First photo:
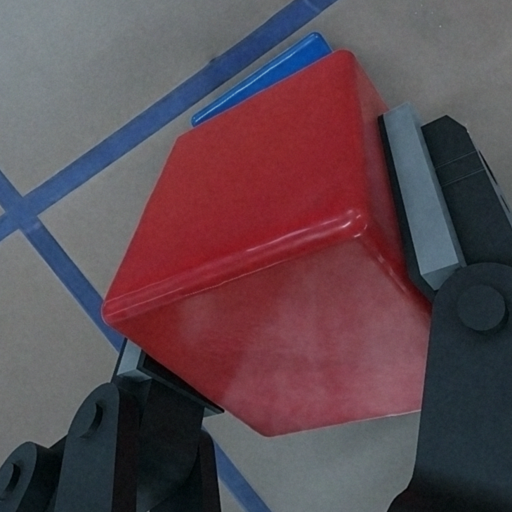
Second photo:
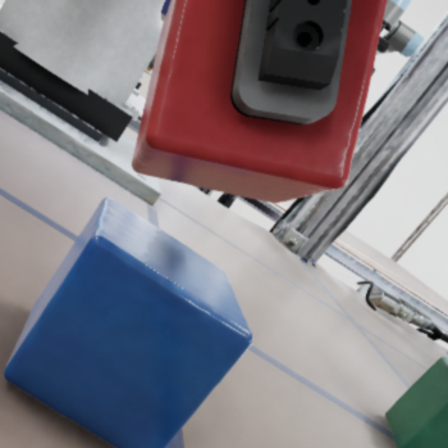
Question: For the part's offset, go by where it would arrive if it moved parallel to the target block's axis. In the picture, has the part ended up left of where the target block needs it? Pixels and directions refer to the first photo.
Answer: No
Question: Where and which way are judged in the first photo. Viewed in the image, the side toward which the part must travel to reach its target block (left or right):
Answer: Left
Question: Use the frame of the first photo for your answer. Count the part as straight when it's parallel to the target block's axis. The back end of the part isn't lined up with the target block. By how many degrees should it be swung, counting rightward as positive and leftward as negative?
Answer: +4.0°
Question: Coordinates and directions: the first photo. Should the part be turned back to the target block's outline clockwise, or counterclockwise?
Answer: counterclockwise
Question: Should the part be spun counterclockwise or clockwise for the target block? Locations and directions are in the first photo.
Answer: Counterclockwise
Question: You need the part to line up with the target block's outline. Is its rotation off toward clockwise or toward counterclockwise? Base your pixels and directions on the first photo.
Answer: It's off toward clockwise.
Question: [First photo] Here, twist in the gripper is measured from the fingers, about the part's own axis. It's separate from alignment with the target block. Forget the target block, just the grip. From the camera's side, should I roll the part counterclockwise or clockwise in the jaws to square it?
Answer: counterclockwise
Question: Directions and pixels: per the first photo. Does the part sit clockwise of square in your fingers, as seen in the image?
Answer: Yes
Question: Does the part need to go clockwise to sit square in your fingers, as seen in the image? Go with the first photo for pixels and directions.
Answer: No
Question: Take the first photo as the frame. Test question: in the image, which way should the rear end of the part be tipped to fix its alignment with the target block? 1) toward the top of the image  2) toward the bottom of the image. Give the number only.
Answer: 1
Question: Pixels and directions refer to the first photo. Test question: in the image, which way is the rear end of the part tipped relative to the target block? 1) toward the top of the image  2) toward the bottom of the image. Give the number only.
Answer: 2
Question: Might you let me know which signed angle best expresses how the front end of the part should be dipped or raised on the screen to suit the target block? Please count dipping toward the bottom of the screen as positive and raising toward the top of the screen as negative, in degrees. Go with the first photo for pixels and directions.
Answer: +26.8°
